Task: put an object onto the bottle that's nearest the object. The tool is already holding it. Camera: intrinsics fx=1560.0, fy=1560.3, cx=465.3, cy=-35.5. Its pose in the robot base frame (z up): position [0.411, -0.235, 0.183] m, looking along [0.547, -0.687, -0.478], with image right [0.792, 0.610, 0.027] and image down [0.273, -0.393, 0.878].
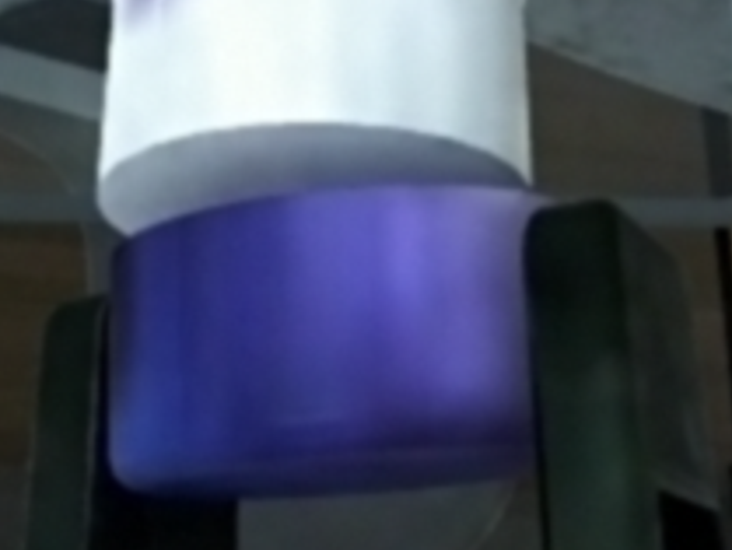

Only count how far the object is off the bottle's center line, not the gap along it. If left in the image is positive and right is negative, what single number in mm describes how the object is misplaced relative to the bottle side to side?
-3.1 mm

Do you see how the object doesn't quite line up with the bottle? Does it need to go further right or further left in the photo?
It needs to go further left.
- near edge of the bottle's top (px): x=315, y=121
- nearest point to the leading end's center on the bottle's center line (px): x=316, y=242

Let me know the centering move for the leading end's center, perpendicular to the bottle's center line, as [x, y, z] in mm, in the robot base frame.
[-2.9, -1.3, 0.0]
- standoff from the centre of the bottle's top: 3.2 mm

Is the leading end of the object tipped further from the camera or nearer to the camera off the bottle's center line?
nearer
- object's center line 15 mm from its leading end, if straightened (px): x=352, y=429

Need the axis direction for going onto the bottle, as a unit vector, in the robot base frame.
[0.00, 0.00, -1.00]
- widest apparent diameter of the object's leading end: 481 px
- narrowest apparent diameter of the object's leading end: 111 px
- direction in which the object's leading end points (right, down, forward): [-0.08, -0.92, 0.39]

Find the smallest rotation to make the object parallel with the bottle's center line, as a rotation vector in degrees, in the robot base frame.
[-3, -6, 0]
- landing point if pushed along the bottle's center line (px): x=353, y=208
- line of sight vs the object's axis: 77°

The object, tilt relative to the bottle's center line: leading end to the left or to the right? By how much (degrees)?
left, 3°

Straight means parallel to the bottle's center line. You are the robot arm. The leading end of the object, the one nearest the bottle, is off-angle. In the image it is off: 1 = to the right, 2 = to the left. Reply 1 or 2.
2
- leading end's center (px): x=353, y=244

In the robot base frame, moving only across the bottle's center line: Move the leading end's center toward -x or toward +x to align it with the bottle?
-x
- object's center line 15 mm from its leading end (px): x=363, y=431
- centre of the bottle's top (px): x=316, y=206
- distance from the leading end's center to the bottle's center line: 3.1 mm
